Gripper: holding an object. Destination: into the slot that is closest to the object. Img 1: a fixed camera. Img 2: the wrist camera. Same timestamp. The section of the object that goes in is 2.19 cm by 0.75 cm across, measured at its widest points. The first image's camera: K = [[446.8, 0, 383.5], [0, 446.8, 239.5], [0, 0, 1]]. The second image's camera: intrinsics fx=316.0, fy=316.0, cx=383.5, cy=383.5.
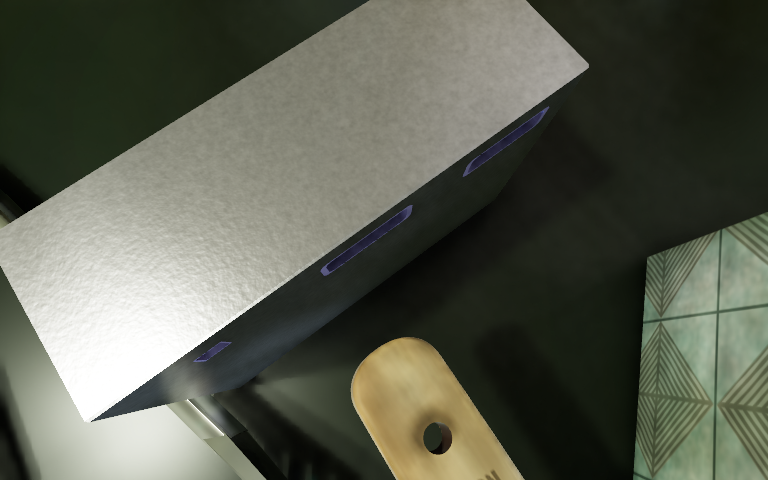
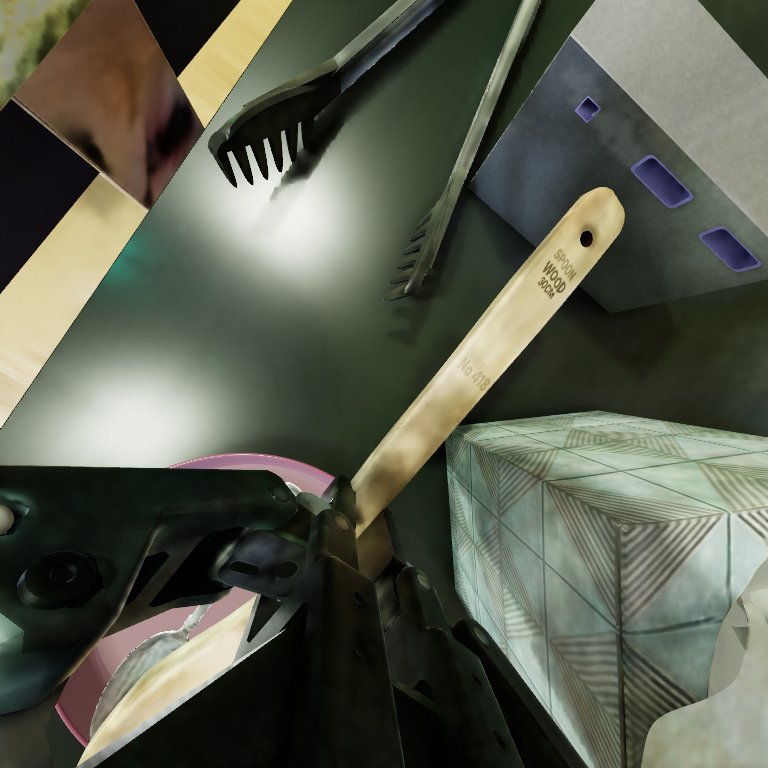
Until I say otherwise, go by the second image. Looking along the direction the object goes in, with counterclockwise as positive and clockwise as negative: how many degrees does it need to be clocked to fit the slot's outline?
11°

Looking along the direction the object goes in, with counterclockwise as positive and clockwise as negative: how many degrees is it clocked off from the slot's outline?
-11°

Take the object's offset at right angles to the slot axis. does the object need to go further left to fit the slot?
no

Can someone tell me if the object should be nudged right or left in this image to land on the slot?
It should be nudged right.

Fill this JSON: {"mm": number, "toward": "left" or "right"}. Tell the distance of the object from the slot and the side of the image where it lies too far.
{"mm": 11.6, "toward": "left"}

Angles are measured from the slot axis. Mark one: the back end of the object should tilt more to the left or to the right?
right

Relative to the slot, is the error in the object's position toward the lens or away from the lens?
Toward the lens

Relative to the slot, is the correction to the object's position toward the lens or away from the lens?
Away from the lens
